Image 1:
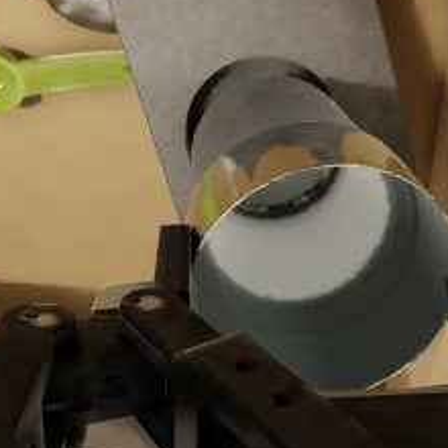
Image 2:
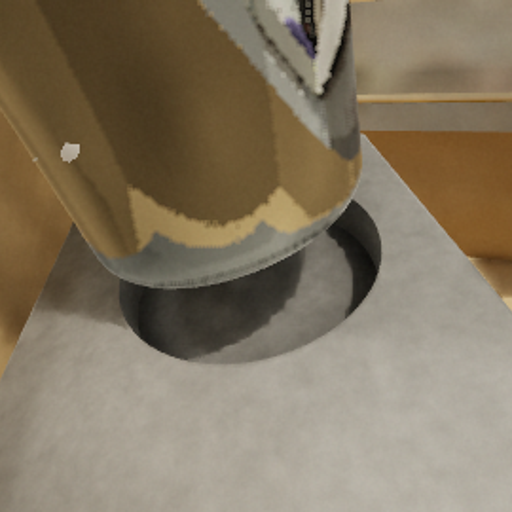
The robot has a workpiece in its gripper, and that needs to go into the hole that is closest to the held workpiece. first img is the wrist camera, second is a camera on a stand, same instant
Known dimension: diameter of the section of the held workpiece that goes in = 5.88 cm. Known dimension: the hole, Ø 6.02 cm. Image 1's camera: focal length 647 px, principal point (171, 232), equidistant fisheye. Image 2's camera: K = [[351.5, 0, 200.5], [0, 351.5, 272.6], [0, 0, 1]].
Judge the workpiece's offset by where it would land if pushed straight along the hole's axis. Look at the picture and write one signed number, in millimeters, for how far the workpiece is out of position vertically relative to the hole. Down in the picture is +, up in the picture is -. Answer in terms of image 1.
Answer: +3 mm
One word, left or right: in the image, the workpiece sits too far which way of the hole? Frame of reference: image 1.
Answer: right
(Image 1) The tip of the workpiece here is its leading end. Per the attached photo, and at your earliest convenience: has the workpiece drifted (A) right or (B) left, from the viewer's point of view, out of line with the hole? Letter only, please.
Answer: A
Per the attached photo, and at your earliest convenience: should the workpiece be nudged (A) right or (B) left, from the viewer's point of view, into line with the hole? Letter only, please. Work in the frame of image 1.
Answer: B
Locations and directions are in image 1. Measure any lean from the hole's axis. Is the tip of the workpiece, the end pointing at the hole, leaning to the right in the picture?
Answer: No
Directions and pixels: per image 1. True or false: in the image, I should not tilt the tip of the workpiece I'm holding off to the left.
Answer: True
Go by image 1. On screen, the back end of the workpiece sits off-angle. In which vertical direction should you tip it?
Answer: Up
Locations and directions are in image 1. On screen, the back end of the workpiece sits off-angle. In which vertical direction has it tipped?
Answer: Down
